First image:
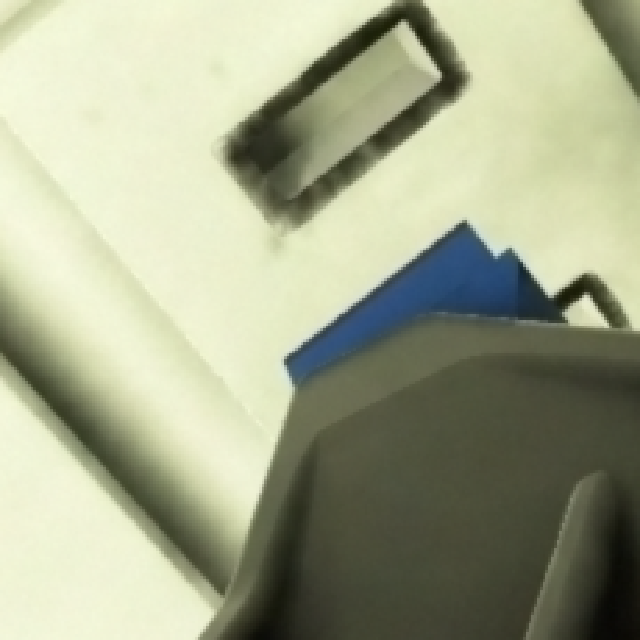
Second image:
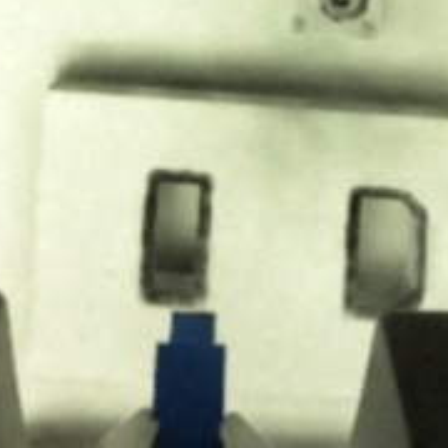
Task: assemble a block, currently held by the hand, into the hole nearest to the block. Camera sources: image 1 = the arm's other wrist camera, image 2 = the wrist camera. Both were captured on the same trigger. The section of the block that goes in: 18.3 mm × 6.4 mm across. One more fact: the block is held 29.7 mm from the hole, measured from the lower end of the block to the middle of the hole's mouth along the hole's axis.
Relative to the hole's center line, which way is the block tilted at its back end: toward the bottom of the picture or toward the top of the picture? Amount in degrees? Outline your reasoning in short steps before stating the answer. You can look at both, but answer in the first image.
Leading end at (395, 317)
10 mm back along its center line: (426, 372)
If it were straight, that would be at (439, 363)
The difference has a component of 8.6 px toward the bottom of the picture
At about 12.38 px/mm, that's 8.6 / 12.38 = 0.7 mm
Its back end leans asin(0.7 / 10) = 4° that way, so its leading end points toward the top of the picture
Answer: 4° down

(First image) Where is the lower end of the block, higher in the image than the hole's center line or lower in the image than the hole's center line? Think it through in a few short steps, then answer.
Leading end at (395, 317), hole at (345, 113)
Gap along the axis ≈ 29.7 mm
Pushed straight in, it lands at (293, 211)
Its miss has a component of 94.8 px toward the bottom of the picture
Scale that way ≈ 10.23 px/mm
Offset = 94.8 / 10.23 = 9.3 mm
Answer: Lower

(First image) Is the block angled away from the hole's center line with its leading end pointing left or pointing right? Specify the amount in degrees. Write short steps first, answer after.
Leading end at (395, 317)
10 mm back along its center line: (426, 372)
If it were straight, that would be at (439, 363)
The difference has a component of 11.9 px left
At about 12.67 px/mm, that's 11.9 / 12.67 = 0.9 mm
Its back end leans asin(0.9 / 10) = 5° that way, so its leading end points right
Answer: 5° right

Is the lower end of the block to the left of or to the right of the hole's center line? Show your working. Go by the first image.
Leading end at (395, 317), hole at (345, 113)
Gap along the axis ≈ 29.7 mm
Pushed straight in, it lands at (293, 211)
Its miss has a component of 49.6 px left
Scale that way ≈ 10.1 px/mm
Offset = 49.6 / 10.1 = 4.9 mm
Answer: Left

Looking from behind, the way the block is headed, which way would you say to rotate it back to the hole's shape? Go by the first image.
Clockwise.

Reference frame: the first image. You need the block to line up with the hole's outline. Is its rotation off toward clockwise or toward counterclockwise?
It's off toward counterclockwise.
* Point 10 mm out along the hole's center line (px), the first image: (379, 140)
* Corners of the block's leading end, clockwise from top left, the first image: (282, 359), (465, 218), (509, 274), (328, 411)
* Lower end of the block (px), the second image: (192, 371)
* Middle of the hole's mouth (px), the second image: (175, 238)
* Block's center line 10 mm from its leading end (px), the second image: (190, 412)
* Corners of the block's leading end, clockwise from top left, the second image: (172, 311), (215, 312), (213, 430), (170, 429)
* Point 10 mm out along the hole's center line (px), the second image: (172, 258)
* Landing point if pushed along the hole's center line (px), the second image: (197, 294)
